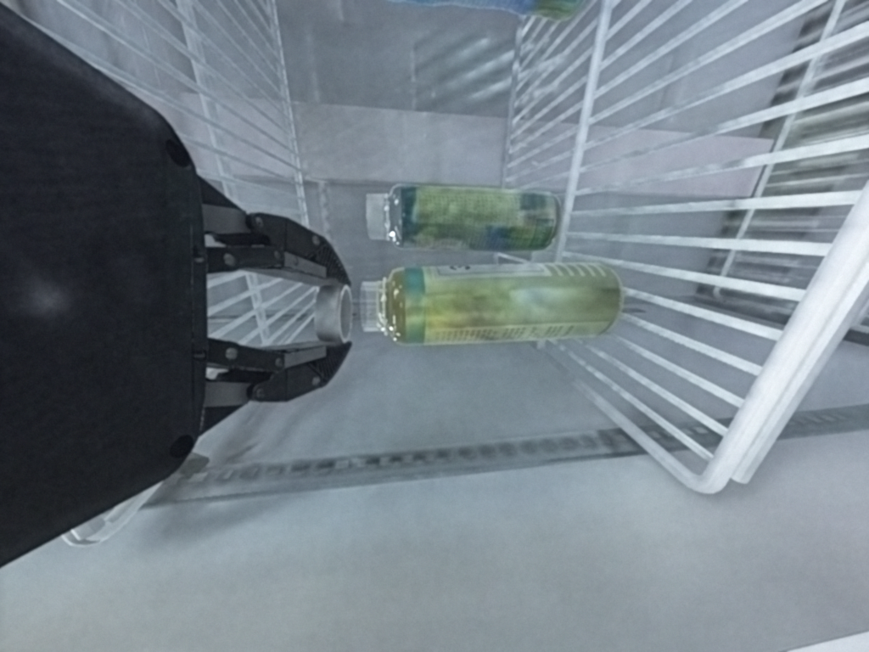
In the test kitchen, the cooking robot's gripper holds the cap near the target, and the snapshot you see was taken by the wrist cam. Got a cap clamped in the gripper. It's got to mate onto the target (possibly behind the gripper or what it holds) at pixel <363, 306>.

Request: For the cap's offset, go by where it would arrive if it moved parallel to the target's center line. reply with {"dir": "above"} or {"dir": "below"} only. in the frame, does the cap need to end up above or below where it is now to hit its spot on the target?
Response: {"dir": "above"}

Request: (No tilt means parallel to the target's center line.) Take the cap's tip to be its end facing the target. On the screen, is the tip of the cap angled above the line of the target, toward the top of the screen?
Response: No

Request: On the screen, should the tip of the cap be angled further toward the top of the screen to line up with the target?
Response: Yes
